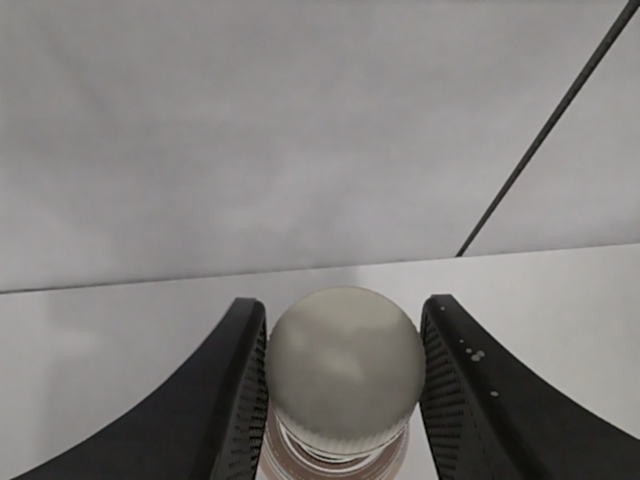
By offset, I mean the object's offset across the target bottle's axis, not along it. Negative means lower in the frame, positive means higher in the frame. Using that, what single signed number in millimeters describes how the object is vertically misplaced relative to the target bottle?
+5.6 mm
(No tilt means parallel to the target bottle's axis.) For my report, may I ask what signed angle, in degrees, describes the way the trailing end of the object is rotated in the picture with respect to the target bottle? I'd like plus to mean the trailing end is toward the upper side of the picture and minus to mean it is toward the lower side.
+11°
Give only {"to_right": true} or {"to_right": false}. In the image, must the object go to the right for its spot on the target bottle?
{"to_right": false}
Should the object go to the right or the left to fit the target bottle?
It should go to the left.
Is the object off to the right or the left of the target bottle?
It's off to the right.
